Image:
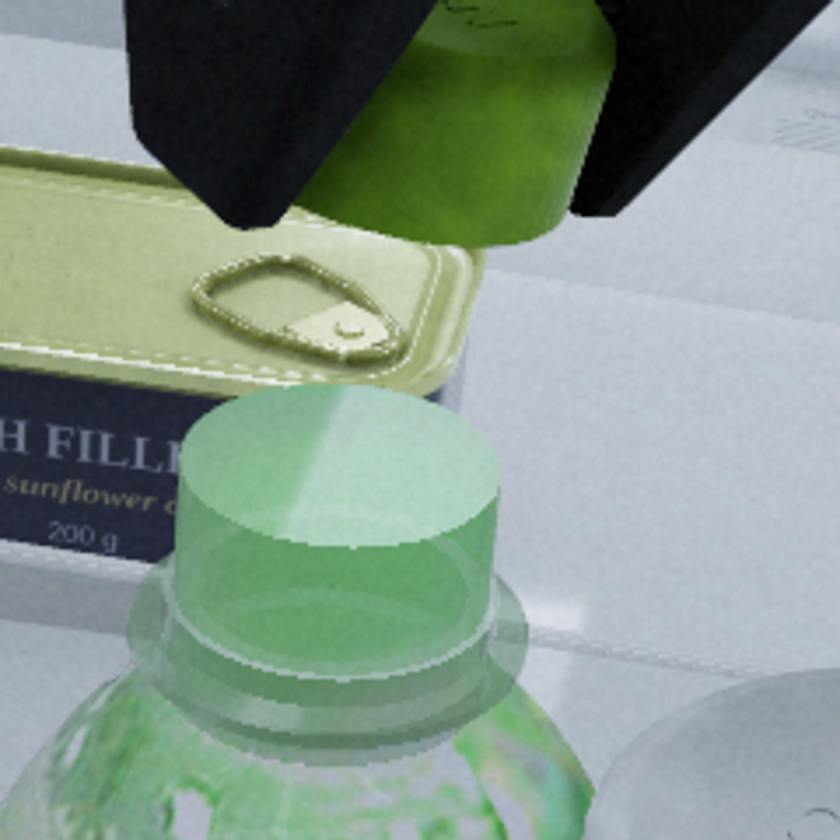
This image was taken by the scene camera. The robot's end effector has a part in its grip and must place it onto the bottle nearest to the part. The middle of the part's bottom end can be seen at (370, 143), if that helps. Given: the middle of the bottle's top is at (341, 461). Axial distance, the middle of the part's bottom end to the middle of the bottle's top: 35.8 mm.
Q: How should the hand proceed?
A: Swing the part's upper end 13 degrees left and 2 degrees to the near side, pivoting on its leading end. Move the part 15.6 mm to the far side. Then guide it straight on.
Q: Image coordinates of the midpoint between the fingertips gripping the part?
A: (379, 182)
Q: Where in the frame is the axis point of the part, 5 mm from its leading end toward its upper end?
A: (390, 82)
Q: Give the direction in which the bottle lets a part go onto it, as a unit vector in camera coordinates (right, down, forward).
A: [-0.12, 0.89, 0.43]
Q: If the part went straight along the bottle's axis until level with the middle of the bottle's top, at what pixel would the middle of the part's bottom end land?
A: (337, 564)
